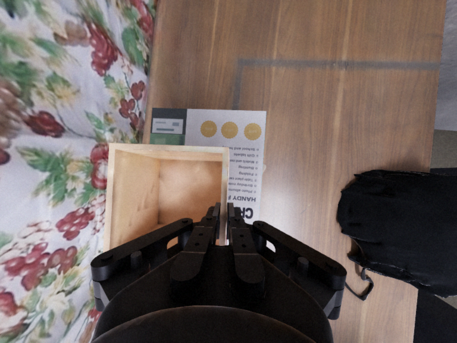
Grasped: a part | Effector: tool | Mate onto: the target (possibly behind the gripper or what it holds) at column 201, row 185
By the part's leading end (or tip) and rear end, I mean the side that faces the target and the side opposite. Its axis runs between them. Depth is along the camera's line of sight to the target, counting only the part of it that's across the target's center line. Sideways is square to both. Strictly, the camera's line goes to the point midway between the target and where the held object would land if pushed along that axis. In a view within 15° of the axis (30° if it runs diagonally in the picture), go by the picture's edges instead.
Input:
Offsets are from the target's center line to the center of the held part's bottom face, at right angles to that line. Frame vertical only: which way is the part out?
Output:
Toward the bottom
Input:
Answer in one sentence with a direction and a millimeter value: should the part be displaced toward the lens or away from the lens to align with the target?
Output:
It should be displaced 9.2 mm toward the lens.
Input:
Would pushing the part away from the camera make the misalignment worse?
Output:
Yes
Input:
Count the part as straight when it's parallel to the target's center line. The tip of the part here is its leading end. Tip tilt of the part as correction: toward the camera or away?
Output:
As correction, the tip should be tilted 4° toward the camera.
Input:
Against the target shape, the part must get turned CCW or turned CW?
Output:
CW
